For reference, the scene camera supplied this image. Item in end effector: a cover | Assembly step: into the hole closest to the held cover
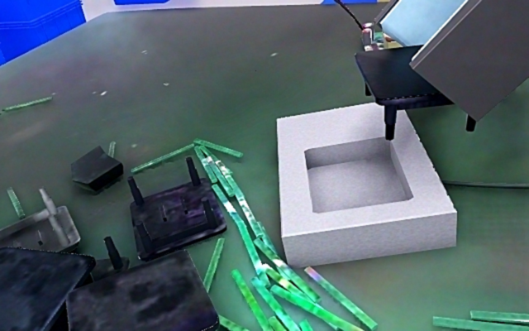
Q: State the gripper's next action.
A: Swing the cover's upper end 4° left, pivoting on its bottom. Shift the cover 25.4 mm left and 6.1 mm toward the camera. Then guide it straight in.
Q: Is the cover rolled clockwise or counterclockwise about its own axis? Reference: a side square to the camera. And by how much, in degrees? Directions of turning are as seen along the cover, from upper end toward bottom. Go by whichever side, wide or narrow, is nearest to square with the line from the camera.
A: 17° counterclockwise
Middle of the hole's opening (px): [353, 171]
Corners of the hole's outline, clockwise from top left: [303, 149], [389, 135], [415, 199], [311, 214]
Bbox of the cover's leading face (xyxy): [364, 84, 476, 141]
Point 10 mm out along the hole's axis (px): [351, 151]
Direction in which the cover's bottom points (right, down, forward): [0.11, 0.83, 0.55]
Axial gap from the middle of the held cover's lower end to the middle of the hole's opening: 22.6 mm
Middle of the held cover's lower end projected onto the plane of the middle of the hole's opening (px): [417, 159]
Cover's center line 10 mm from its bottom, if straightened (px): [415, 87]
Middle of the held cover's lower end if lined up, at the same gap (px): [348, 124]
